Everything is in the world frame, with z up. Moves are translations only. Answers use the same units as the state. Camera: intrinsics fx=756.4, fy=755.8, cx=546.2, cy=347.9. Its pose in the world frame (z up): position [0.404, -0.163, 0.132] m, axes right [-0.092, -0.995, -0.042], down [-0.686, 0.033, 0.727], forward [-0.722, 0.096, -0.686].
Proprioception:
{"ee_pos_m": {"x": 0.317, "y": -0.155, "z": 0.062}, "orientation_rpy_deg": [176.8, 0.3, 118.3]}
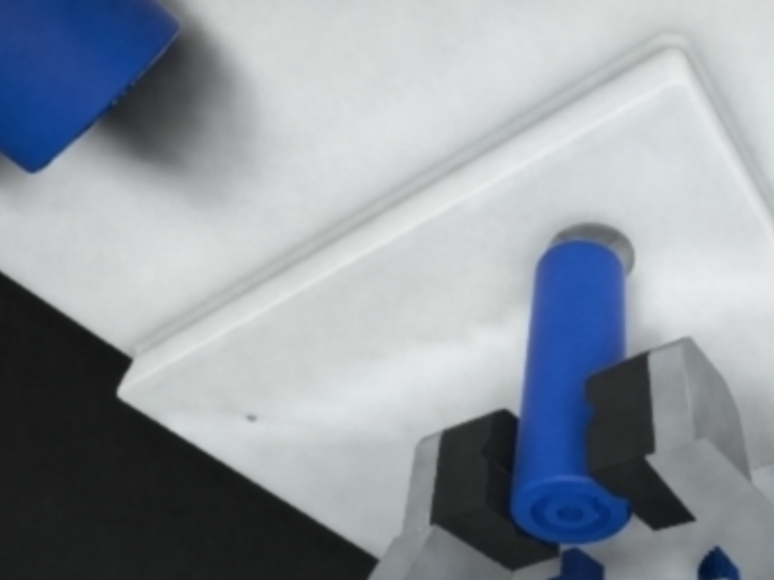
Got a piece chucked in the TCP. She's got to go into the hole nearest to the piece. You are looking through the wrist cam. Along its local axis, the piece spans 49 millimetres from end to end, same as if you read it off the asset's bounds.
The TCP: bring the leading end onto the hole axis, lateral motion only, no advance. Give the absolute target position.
{"x": 0.313, "y": -0.157, "z": 0.062}

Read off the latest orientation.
[176.8, 0.3, 118.3]

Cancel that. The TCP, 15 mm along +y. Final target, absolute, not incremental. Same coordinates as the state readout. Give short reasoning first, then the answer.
Now at {"x": 0.317, "y": -0.155, "z": 0.062}
Move by {"x": 0.000, "y": 0.015, "z": 0.000}
x: 0.317 + 0.000 = 0.317
y: -0.155 + 0.015 = -0.140
z: 0.062 + 0.000 = 0.062
Answer: {"x": 0.317, "y": -0.140, "z": 0.062}
